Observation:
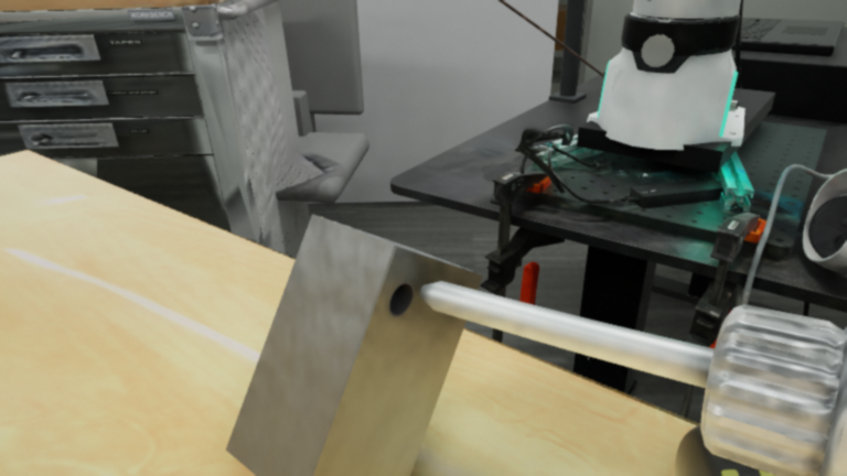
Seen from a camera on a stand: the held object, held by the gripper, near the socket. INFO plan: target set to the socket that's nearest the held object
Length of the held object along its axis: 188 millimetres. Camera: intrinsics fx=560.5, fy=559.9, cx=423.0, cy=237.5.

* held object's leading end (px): [423, 291]
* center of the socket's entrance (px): [401, 299]
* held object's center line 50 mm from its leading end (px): [666, 359]
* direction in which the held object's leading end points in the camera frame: [-0.80, -0.17, 0.58]
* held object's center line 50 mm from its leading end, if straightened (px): [658, 391]
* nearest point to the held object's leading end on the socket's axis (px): [412, 304]
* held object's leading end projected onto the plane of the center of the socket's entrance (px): [412, 286]
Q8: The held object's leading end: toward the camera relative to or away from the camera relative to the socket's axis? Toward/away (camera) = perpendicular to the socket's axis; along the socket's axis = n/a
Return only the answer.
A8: away
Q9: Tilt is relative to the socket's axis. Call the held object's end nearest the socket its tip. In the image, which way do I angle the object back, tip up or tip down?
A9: Tip up
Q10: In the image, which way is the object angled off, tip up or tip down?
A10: Tip down
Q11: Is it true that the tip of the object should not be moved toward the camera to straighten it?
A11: No
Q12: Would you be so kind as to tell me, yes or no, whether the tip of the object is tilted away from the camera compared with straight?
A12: Yes
